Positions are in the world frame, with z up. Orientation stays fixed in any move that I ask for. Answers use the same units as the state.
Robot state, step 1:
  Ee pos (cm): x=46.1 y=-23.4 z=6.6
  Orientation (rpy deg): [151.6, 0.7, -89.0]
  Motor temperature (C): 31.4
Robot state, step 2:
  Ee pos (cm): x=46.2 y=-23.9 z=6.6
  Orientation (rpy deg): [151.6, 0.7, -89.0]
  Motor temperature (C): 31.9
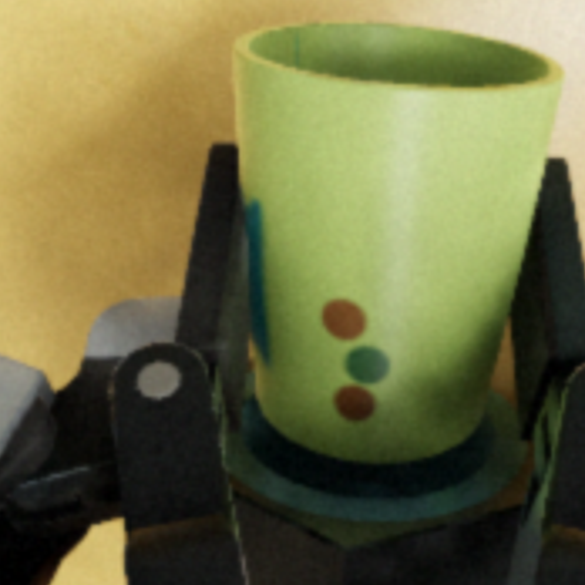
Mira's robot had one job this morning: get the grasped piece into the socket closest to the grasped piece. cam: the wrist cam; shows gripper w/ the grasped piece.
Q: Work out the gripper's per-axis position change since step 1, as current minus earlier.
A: x=0.1 y=-0.5 z=0.0
